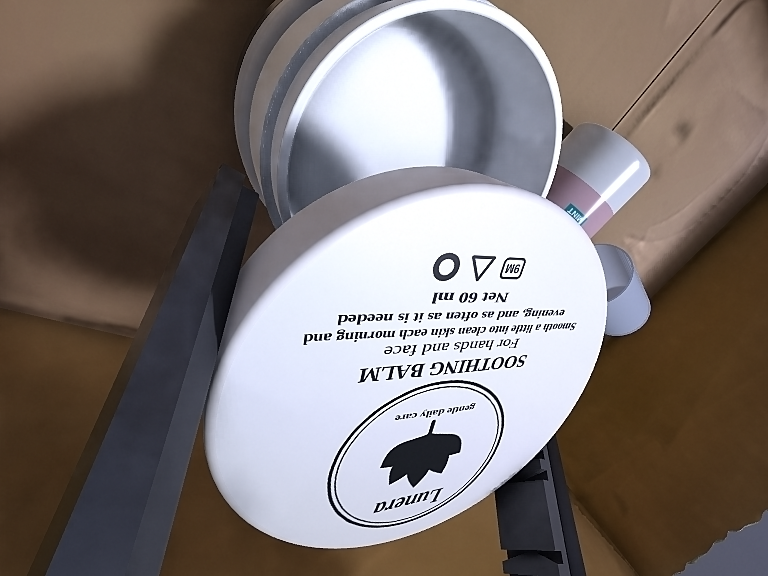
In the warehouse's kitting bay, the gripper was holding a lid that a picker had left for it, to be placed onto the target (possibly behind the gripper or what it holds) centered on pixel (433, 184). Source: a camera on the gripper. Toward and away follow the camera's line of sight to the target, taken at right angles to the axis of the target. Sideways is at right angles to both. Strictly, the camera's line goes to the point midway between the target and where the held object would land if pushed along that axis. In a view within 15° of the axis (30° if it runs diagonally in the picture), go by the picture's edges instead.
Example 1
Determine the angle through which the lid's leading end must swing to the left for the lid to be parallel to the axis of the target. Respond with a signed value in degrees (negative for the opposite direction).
-6
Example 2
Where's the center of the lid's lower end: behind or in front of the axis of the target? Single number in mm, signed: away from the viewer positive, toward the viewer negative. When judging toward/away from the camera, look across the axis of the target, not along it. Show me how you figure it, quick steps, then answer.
Leading end at (408, 358), target at (433, 184)
Gap along the axis ≈ 25.3 mm
Pushed straight on, it lands at (365, 283)
Its miss has a component of 33.6 px away from the viewer
Scale that way ≈ 3.67 px/mm
Offset = 33.6 / 3.67 = 9.2 mm
Answer: +9.2
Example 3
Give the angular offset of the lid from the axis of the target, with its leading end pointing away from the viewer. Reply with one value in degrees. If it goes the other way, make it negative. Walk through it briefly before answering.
Leading end at (408, 358)
10 mm back along its center line: (433, 393)
If it were straight, that would be at (431, 399)
The difference has a component of 3.1 px toward the viewer
At about 3.57 px/mm, that's 3.1 / 3.57 = 0.9 mm
Its rear end leans asin(0.9 / 10) = 5° that way, so its leading end points away from the viewer
Answer: +5
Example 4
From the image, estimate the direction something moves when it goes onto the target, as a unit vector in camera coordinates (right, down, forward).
[-0.34, -0.55, 0.76]
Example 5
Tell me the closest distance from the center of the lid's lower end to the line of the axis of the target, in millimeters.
26.9
